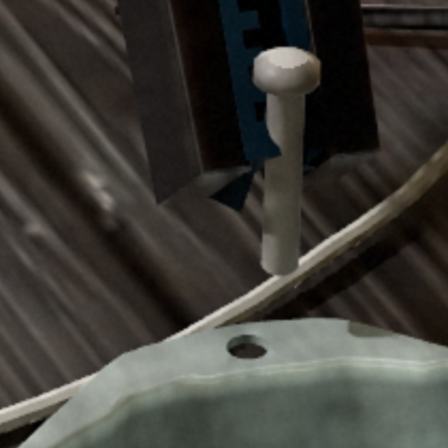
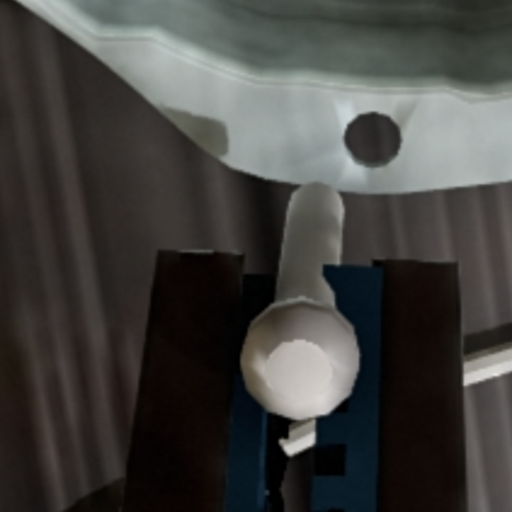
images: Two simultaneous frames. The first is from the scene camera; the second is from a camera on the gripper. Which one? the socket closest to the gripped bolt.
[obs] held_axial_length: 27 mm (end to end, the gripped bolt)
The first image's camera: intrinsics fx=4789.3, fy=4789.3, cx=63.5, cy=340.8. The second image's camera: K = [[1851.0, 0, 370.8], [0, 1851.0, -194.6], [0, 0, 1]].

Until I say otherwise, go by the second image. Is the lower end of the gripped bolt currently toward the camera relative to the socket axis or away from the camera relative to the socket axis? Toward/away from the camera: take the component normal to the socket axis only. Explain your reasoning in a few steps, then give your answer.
The second image: leading end at (316, 205), socket at (372, 140)
The first image: leading end at (279, 268), socket at (248, 347)
Let g be the gap along the axis, d the offset away from the second image's camera, and s the offset to the right in the second image
s ≈ -4.2 mm
In the second image it looks 4.8 mm out along the axis: 0.34 g + 0.94 d + 0.04 s = 4.8
In the first image it looks 8.6 mm out along the axis: 0.81 g + 0.56 d - 0.16 s = 8.6
Solving: g = 8.2 mm, d = 2.3 mm
=> away
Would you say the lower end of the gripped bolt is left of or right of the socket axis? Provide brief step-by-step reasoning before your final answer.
Leading end at (316, 205), socket at (372, 140)
Gap along the axis ≈ 8.2 mm
Pushed straight in, it lands at (318, 166)
Its miss has a component of 52.4 px left
Scale that way ≈ 12.5 px/mm
Offset = 52.4 / 12.5 = 4.2 mm
=> left
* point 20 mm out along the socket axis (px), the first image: (250, 196)
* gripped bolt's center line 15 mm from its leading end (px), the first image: (283, 155)
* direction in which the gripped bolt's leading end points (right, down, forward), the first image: [0.00, 0.81, 0.58]
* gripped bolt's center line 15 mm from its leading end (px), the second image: (307, 287)
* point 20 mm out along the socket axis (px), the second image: (372, 238)
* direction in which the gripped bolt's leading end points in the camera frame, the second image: [0.01, -0.16, 0.99]
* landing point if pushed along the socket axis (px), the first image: (278, 329)
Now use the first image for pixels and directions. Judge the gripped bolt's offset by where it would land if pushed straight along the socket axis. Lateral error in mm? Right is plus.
3.4 mm
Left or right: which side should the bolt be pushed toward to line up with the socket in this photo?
left
